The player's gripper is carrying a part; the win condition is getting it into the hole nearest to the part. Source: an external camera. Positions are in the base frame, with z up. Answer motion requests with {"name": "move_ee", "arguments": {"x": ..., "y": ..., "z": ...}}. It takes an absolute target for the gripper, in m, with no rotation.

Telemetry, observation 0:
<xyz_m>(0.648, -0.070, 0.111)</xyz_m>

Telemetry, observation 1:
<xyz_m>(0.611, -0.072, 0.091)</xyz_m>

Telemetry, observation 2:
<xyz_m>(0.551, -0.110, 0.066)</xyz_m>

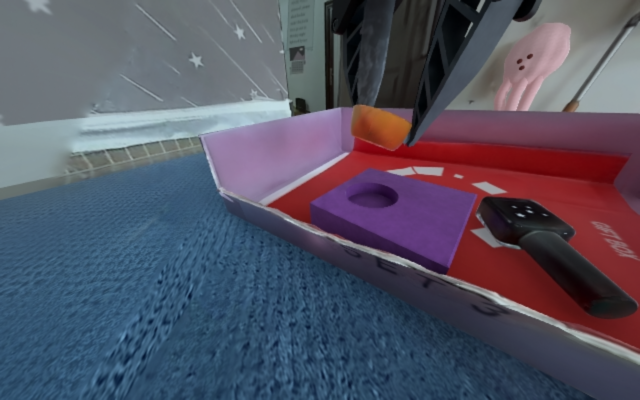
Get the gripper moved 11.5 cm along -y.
{"name": "move_ee", "arguments": {"x": 0.551, "y": -0.225, "z": 0.066}}
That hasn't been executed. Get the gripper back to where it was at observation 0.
{"name": "move_ee", "arguments": {"x": 0.648, "y": -0.070, "z": 0.111}}
